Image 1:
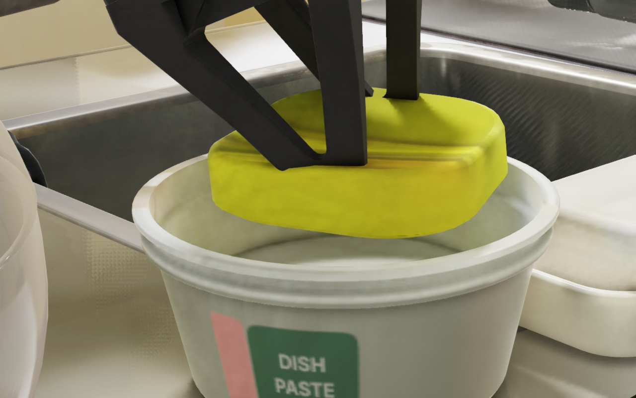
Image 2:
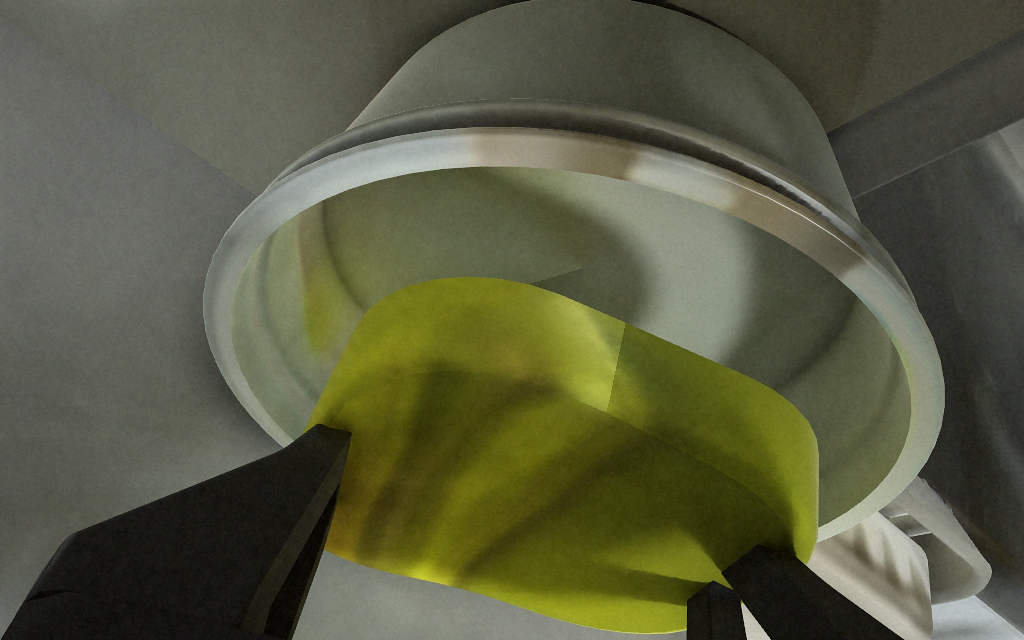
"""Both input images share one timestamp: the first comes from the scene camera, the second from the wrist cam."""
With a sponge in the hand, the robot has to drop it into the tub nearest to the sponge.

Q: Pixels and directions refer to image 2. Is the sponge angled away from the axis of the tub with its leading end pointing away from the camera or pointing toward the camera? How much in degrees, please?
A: Away, 1 degree
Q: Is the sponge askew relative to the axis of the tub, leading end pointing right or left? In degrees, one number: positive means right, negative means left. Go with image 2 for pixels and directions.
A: 1
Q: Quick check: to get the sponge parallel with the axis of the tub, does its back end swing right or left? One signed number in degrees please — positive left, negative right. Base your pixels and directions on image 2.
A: -1
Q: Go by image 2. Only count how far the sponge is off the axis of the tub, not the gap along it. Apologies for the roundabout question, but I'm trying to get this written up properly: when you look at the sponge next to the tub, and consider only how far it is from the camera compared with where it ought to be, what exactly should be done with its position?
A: Move it closer to the camera
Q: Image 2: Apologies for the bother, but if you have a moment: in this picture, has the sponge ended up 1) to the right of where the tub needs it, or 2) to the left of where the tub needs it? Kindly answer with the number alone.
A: 2
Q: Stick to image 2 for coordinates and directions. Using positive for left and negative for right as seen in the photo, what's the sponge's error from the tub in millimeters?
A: +1 mm
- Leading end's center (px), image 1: (366, 188)
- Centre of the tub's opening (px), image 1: (346, 195)
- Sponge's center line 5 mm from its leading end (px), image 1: (365, 173)
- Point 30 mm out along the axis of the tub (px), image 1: (345, 98)
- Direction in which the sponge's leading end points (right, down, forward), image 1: [0.03, 0.94, 0.33]
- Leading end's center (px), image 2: (548, 439)
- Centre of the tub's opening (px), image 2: (556, 412)
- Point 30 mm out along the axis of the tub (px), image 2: (533, 568)
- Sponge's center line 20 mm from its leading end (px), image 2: (531, 538)
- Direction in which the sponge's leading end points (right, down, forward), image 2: [0.17, -0.77, 0.62]
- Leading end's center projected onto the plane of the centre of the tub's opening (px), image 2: (549, 428)
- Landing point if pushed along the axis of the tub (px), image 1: (366, 196)
